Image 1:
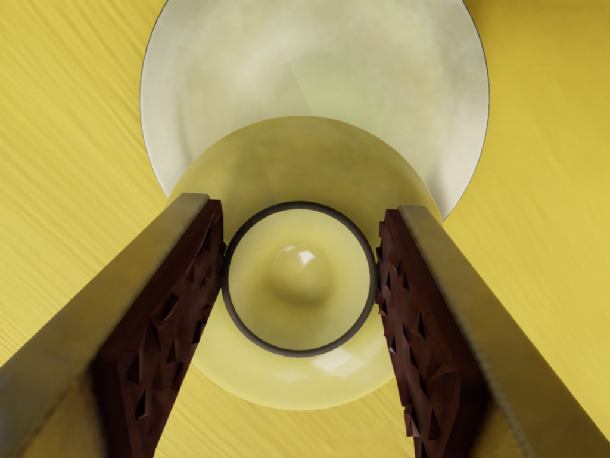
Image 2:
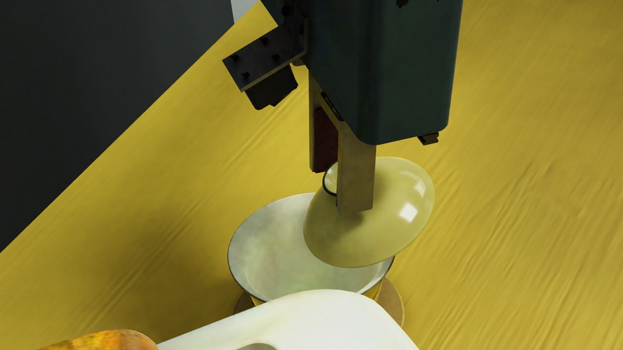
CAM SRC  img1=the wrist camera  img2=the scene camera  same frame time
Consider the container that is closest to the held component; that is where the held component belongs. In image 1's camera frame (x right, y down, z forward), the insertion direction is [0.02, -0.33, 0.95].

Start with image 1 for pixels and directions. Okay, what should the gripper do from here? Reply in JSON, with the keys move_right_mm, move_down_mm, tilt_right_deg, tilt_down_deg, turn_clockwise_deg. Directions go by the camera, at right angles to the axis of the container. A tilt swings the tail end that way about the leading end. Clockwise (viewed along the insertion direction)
{"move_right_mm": 2.7, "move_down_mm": -33.3, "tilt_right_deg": -1, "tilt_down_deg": 19, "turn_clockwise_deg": 0}
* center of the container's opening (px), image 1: (312, 125)
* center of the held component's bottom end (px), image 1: (300, 262)
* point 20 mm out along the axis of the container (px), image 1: (311, 131)
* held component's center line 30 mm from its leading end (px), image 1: (299, 278)
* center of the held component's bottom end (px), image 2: (368, 212)
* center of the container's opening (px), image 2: (311, 247)
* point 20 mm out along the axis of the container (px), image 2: (308, 219)
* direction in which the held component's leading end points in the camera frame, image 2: [0.39, 0.64, 0.66]
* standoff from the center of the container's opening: 13 mm
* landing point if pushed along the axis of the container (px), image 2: (369, 229)
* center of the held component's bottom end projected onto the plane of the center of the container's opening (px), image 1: (302, 244)
